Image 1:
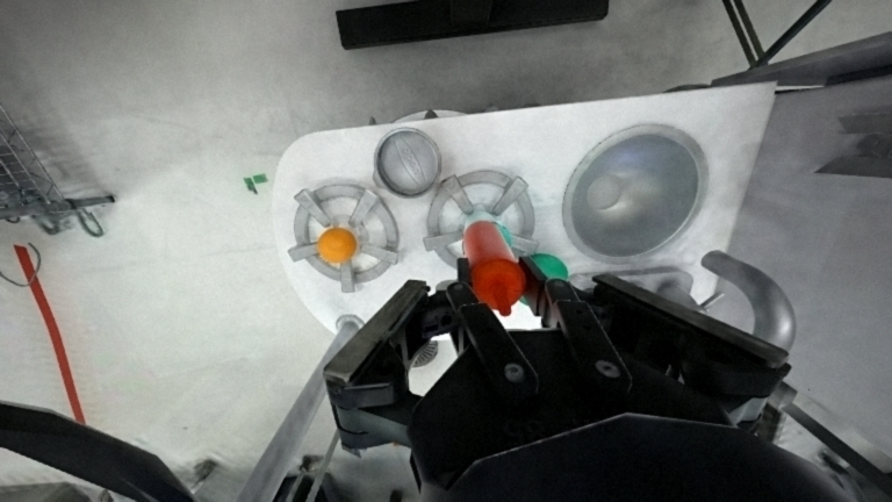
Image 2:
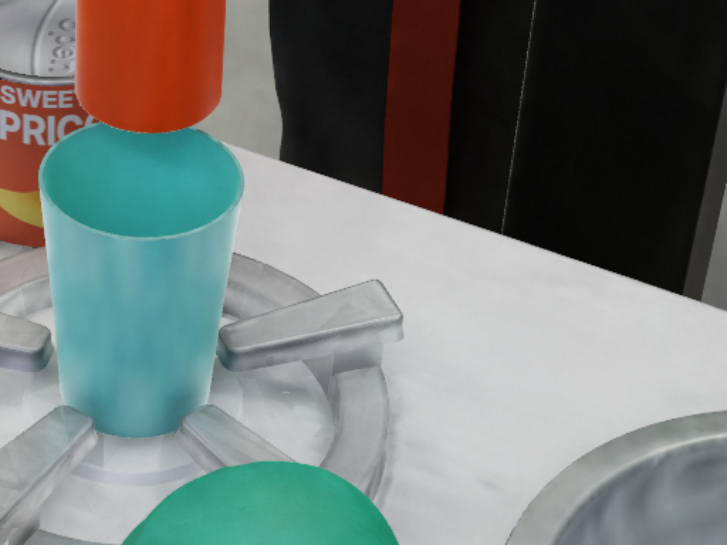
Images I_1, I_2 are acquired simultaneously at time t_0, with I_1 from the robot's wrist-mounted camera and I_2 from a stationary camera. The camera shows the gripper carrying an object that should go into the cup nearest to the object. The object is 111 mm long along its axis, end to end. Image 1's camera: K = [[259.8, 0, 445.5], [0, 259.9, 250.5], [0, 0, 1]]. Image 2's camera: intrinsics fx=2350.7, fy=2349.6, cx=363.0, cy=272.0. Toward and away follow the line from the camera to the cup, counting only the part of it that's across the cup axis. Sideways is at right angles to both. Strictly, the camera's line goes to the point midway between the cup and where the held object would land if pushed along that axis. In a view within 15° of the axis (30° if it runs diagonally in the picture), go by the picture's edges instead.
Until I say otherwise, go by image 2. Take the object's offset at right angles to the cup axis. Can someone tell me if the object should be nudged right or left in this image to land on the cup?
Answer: It should be nudged left.
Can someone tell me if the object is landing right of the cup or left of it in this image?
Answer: It's landing right of it.
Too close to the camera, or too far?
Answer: Too far.
